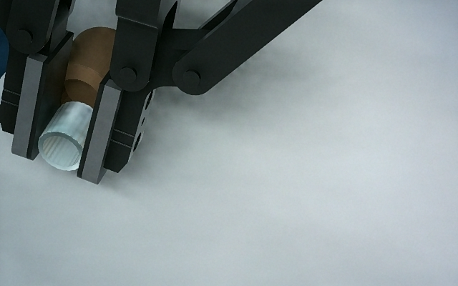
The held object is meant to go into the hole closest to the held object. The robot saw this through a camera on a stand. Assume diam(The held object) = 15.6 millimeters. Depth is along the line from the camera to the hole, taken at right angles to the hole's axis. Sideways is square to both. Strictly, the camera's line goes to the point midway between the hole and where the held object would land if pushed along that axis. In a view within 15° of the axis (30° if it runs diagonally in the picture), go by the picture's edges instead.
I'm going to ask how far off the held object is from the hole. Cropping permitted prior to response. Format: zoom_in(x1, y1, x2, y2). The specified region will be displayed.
zoom_in(20, 60, 140, 180)
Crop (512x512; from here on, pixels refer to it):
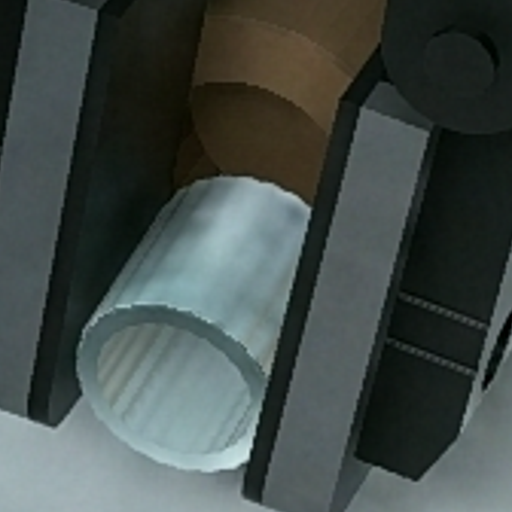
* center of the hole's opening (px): (245, 178)
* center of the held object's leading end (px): (258, 255)
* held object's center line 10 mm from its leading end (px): (208, 335)
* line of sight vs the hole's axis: 35.9°
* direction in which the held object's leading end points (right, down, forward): [0.28, -0.60, 0.75]
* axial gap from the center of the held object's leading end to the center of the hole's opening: 2.0 mm
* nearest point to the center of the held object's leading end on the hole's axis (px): (236, 190)
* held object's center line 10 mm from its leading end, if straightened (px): (210, 321)
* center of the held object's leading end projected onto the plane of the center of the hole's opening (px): (267, 242)
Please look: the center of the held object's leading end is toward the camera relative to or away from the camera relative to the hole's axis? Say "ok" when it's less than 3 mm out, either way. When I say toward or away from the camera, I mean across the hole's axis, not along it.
away
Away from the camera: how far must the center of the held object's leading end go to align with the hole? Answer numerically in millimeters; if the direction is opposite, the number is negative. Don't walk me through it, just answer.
-3.7
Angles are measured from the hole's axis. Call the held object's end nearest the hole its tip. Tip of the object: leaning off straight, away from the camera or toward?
Toward
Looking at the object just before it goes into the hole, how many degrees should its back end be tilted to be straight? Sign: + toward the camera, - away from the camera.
+7.4°
